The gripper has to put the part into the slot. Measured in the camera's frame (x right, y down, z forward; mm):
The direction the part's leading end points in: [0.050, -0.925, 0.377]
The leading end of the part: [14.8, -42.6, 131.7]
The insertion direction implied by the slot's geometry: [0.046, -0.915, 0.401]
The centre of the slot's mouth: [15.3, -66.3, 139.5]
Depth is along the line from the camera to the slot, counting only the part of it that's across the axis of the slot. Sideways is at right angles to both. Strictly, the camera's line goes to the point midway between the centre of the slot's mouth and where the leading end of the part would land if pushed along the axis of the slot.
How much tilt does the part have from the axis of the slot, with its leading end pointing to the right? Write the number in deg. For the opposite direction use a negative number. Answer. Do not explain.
0
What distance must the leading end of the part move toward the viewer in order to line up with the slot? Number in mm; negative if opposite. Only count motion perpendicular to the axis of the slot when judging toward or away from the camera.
2.4
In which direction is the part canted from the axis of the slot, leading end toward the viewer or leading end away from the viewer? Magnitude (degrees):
1° toward
